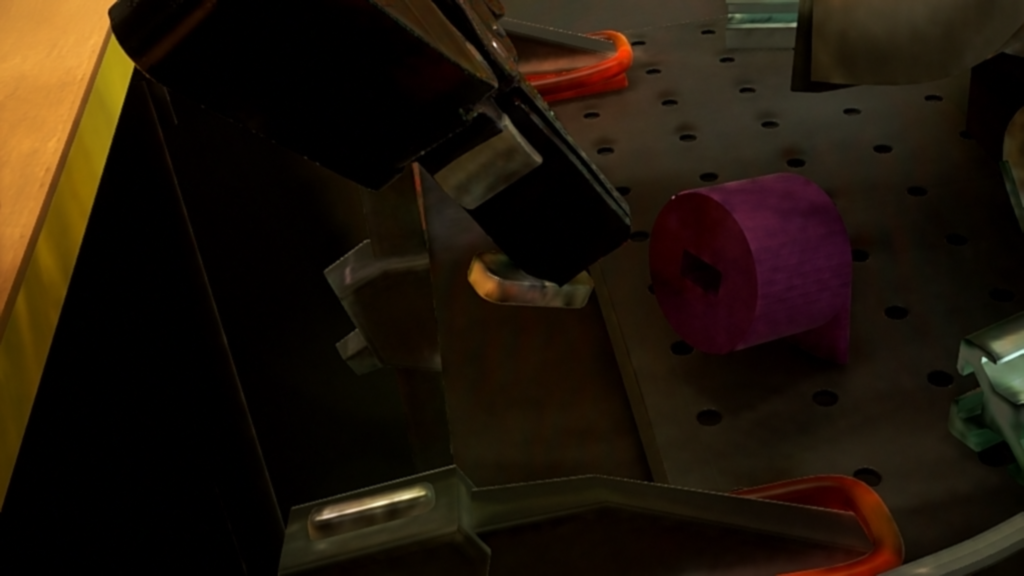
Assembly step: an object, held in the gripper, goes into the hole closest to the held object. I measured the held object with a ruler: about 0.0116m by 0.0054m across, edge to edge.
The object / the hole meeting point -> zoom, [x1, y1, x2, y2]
[420, 110, 800, 490]
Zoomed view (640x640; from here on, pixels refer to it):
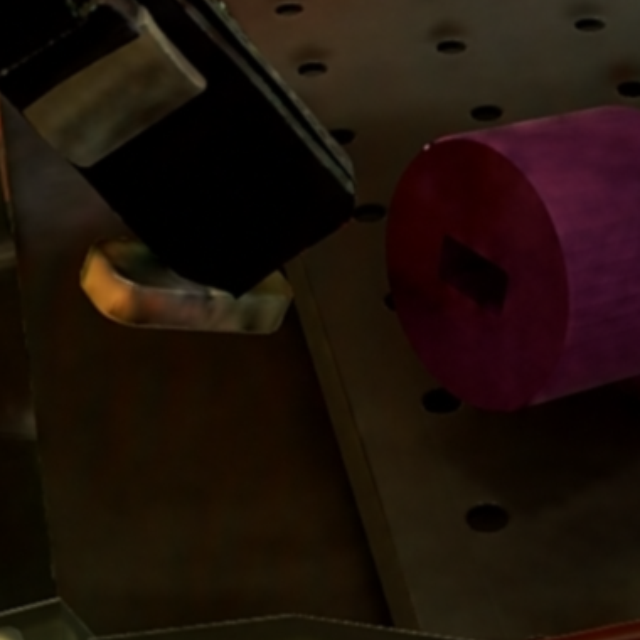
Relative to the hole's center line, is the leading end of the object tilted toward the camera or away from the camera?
away
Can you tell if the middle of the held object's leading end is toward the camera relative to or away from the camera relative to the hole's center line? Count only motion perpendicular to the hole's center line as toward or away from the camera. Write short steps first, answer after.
Leading end at (274, 292), hole at (472, 275)
Gap along the axis ≈ 27.2 mm
Pushed straight in, it lands at (446, 252)
Its miss has a component of 19.6 px away from the camera
Scale that way ≈ 4.97 px/mm
Offset = 19.6 / 4.97 = 3.9 mm
Answer: away
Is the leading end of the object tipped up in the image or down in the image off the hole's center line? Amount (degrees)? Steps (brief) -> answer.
Leading end at (274, 292)
20 mm back along its center line: (136, 282)
If it were straight, that would be at (135, 324)
The difference has a component of 40.3 px up in the image
At about 8.59 px/mm, that's 40.3 / 8.59 = 4.7 mm
Its tail end leans asin(4.7 / 20) = 14° that way, so its leading end points down in the image
Answer: down, 14°
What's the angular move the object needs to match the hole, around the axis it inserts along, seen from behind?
8 degrees counterclockwise
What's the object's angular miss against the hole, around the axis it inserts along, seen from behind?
8 degrees clockwise
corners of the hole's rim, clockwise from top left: (443, 232), (509, 273), (501, 319), (436, 276)
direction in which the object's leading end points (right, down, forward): [0.83, 0.06, 0.55]
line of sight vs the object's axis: 53°
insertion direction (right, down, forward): [0.84, -0.19, 0.50]
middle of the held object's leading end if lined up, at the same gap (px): (298, 316)
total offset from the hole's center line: 5.3 mm
